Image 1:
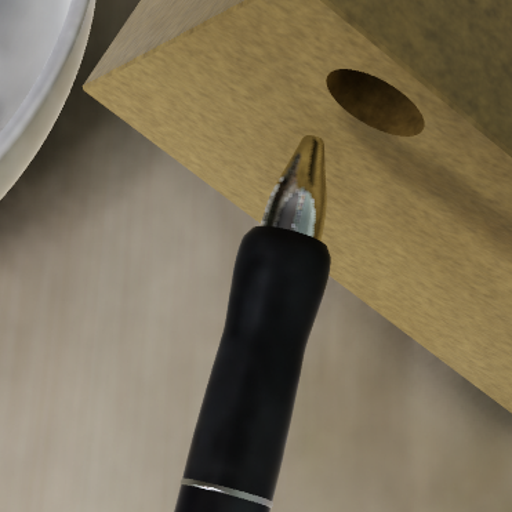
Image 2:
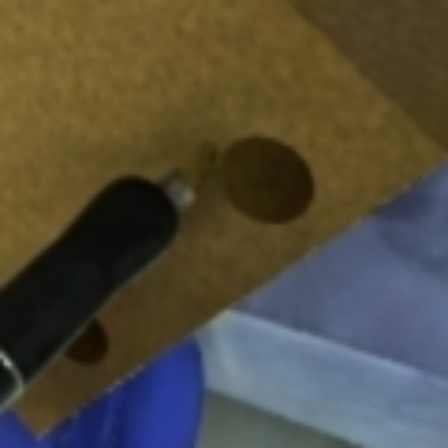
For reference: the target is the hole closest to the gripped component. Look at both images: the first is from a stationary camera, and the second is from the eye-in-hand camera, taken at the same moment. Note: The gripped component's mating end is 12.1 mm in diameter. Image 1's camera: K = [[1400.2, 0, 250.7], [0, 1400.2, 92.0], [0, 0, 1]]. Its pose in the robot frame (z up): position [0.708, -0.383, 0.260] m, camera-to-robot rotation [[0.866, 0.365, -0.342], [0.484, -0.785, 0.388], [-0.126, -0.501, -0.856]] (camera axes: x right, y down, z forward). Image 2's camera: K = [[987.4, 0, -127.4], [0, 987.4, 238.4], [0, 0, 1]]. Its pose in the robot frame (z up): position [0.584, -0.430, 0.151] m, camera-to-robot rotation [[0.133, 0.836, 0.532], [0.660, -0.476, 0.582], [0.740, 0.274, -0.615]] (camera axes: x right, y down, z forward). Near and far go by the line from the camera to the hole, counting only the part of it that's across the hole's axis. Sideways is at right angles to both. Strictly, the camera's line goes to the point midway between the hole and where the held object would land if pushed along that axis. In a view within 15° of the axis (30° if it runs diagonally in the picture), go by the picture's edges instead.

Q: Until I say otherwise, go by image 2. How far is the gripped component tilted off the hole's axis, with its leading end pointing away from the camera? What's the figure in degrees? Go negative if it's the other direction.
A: -16
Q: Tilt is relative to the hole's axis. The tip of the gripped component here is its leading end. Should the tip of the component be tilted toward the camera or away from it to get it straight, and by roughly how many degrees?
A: Away from the camera, 16°
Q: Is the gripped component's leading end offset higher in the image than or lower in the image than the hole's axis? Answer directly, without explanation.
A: Higher
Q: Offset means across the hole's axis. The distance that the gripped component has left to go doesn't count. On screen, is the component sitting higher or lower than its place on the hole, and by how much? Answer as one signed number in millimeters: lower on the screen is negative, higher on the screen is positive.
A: +9 mm
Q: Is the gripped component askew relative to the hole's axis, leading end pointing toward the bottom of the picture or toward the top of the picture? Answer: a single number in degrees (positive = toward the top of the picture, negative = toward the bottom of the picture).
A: 0
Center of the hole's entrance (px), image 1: x=374, y=103
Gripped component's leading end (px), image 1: x=313, y=138
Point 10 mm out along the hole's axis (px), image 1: x=339, y=166
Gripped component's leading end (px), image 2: x=210, y=146
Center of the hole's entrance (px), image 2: x=264, y=180
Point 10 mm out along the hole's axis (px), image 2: x=233, y=212
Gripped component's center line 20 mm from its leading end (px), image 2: x=120, y=232
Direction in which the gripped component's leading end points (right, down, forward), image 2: [0.72, -0.61, 0.34]
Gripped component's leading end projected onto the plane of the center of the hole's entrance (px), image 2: x=227, y=130
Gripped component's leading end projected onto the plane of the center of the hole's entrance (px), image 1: x=332, y=107
